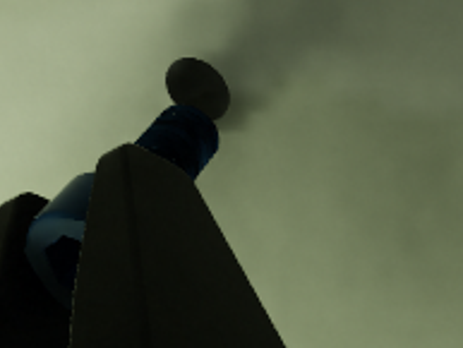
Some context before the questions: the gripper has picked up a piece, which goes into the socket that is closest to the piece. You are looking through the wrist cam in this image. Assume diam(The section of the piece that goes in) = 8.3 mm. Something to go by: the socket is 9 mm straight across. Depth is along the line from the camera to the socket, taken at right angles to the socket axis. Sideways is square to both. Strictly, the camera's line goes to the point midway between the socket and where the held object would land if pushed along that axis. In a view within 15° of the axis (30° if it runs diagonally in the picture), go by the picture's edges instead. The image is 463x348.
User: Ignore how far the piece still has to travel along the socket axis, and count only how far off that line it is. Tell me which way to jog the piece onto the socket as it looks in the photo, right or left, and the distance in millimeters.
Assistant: Left, 2.8 millimeters
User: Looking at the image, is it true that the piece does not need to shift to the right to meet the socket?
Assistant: Yes
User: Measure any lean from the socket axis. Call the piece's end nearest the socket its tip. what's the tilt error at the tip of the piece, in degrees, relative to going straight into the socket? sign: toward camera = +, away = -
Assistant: -5°
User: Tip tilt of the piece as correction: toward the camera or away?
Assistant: As correction, the tip should be tilted 5° toward the camera.
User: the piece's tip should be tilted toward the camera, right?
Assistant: yes
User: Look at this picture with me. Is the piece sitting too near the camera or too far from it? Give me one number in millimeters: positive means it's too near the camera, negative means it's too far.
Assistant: -2.9 mm
